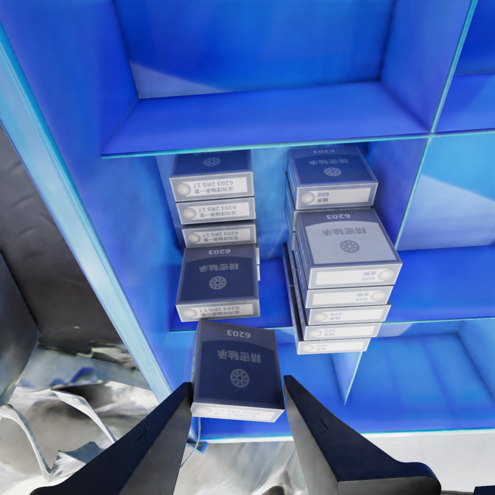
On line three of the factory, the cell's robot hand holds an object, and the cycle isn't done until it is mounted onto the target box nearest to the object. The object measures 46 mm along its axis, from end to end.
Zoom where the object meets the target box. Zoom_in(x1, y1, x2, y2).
zoom_in(70, 170, 340, 440)
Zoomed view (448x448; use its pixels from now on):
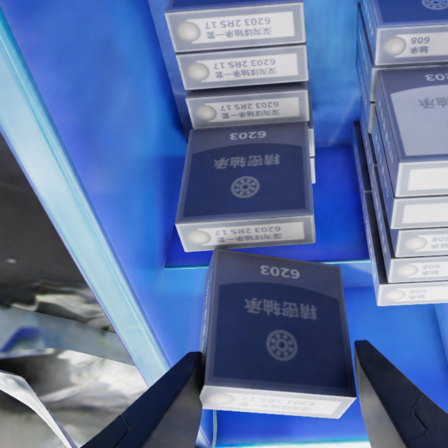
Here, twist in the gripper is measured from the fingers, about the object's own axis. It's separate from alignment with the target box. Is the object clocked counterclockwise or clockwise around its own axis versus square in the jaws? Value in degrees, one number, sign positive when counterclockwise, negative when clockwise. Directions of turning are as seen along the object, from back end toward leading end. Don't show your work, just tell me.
-20
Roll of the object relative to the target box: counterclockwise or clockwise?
clockwise
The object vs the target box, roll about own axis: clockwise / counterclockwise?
clockwise
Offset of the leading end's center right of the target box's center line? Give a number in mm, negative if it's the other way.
5
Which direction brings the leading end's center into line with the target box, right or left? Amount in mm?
left, 5 mm
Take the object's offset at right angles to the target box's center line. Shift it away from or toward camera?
Away
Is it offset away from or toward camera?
Toward
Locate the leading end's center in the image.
(273, 269)
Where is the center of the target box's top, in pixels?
(261, 175)
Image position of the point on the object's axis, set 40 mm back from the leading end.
(275, 384)
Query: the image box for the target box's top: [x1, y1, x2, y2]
[203, 157, 316, 191]
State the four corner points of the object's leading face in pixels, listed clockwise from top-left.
(214, 247), (341, 264), (326, 289), (205, 274)
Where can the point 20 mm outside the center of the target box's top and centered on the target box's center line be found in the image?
(260, 212)
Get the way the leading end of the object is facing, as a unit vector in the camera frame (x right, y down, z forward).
[-0.04, -0.66, 0.75]
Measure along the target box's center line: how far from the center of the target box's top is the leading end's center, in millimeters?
47 mm
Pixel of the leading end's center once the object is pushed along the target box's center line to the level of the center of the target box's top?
(273, 171)
